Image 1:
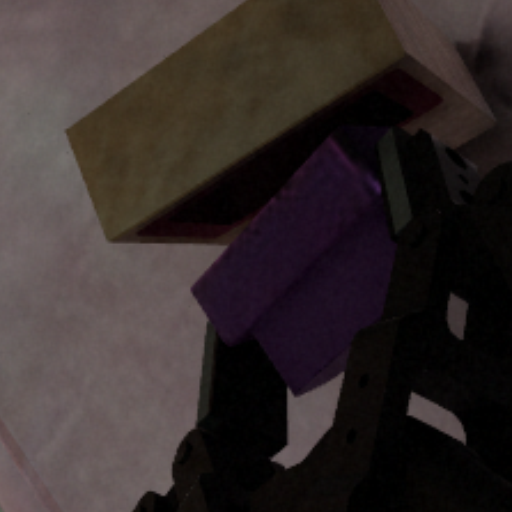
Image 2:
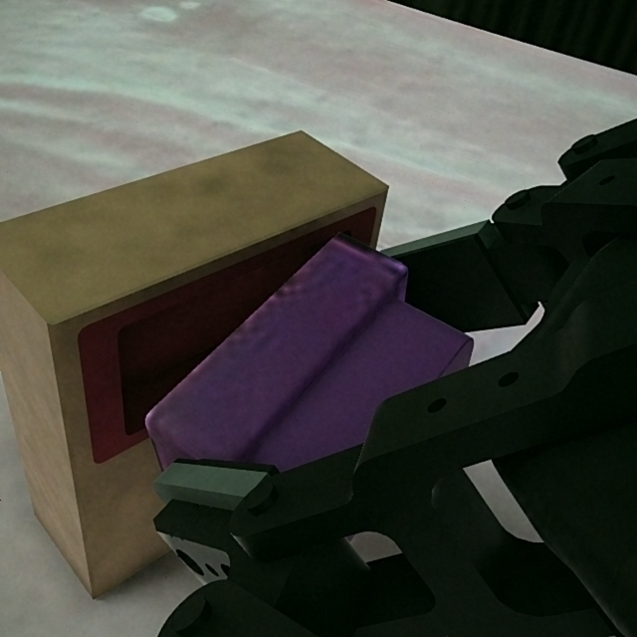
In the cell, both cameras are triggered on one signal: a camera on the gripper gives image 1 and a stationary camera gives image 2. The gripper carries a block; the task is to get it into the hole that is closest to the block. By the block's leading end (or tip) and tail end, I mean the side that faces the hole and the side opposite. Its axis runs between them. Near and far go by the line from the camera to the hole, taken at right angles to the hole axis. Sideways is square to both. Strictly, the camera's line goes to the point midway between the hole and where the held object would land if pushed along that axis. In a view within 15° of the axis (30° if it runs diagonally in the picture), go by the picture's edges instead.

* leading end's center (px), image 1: (294, 209)
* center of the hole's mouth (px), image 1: (293, 165)
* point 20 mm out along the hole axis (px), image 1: (325, 233)
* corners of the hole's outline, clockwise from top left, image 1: (164, 221), (374, 89), (416, 113), (230, 225)
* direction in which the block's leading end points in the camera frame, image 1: [-0.57, -0.75, 0.34]
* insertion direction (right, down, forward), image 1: [-0.42, -0.87, 0.27]
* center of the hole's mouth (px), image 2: (244, 328)
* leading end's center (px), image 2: (257, 358)
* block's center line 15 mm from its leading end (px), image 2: (311, 392)
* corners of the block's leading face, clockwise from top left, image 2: (142, 417), (341, 228), (338, 317), (169, 496)
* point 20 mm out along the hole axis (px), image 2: (299, 378)
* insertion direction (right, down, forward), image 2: [-0.67, -0.55, 0.51]
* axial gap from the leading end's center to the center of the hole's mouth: 10.7 mm
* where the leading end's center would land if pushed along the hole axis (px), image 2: (228, 332)
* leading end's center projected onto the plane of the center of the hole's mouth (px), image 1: (278, 173)
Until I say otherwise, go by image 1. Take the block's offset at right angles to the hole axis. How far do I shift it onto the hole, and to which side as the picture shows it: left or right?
4.6 mm to the right
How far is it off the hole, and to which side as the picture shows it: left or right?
4.6 mm to the left
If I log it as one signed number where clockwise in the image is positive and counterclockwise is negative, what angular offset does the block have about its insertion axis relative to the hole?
-11°
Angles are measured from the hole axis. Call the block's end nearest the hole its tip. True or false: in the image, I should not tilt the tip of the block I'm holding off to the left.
True
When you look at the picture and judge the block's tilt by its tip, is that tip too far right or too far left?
The tip is too far left.
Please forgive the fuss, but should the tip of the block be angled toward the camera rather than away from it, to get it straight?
Yes
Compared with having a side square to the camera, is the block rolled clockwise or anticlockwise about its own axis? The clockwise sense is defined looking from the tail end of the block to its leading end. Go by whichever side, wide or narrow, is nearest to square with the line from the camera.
anticlockwise
